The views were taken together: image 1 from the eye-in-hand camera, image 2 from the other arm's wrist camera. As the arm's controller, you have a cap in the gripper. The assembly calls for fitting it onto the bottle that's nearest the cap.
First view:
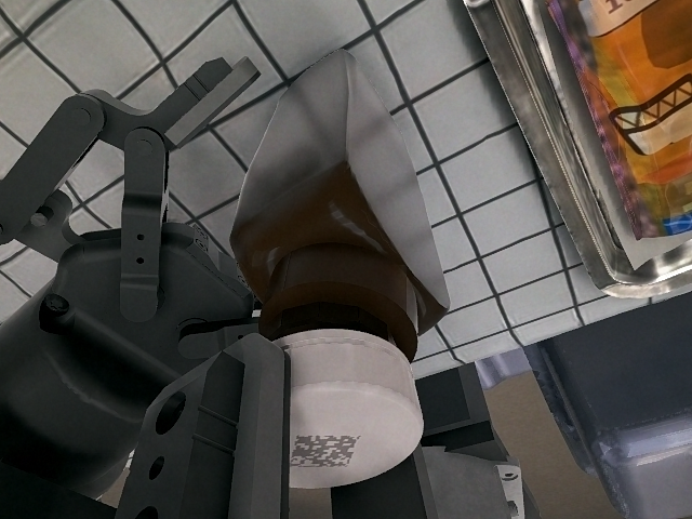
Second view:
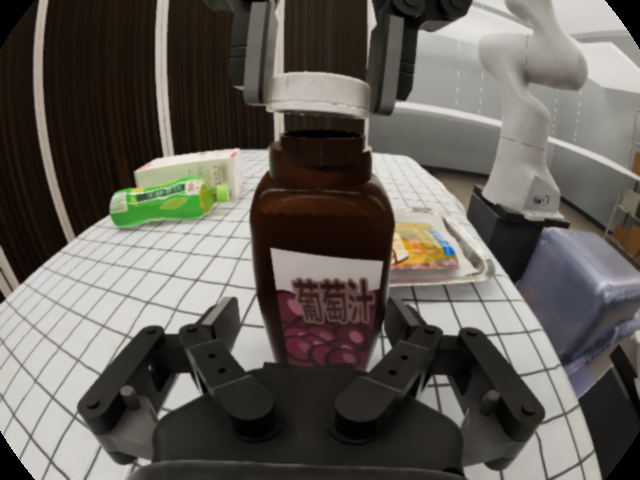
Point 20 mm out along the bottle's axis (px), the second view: (323, 82)
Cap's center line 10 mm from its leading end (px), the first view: (327, 432)
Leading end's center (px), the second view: (317, 113)
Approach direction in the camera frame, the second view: [-0.01, 0.87, 0.50]
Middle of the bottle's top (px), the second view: (322, 133)
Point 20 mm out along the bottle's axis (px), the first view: (322, 449)

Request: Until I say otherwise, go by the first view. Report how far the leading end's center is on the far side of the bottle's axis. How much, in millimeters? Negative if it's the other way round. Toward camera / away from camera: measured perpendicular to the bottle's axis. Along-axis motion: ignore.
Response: -2

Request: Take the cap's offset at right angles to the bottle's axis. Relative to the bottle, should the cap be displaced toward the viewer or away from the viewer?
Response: Away from the viewer
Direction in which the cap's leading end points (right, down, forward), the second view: [-0.08, 0.90, 0.43]
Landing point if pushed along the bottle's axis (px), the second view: (317, 133)
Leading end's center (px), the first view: (323, 388)
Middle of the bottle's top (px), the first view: (326, 366)

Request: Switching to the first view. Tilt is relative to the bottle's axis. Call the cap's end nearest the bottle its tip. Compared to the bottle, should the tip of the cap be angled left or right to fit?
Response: Right.

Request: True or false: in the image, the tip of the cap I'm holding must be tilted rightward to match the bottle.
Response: True
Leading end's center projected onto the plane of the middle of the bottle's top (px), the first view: (325, 360)

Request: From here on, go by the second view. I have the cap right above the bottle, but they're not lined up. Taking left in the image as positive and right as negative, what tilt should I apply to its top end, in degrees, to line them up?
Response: 3.9°

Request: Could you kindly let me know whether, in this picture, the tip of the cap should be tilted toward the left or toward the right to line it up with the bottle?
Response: The tip should be tilted toward the right.
